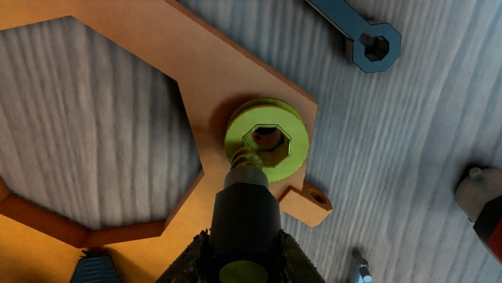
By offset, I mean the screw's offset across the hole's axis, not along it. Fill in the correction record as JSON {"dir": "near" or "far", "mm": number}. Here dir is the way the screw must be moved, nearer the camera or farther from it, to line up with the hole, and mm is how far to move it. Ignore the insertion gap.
{"dir": "near", "mm": 3.2}

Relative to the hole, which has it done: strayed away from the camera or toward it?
away

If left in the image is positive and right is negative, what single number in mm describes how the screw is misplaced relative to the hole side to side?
+7.9 mm

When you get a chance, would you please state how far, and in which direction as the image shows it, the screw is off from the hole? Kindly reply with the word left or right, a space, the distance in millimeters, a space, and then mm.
left 7.9 mm

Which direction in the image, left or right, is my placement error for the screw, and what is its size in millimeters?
Left, 7.9 mm

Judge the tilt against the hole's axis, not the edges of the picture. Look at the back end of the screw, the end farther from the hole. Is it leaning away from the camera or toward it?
Away

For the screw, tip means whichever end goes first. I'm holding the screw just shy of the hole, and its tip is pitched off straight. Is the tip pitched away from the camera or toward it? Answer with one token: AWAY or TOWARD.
TOWARD

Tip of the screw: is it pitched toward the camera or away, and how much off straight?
Toward, 7°
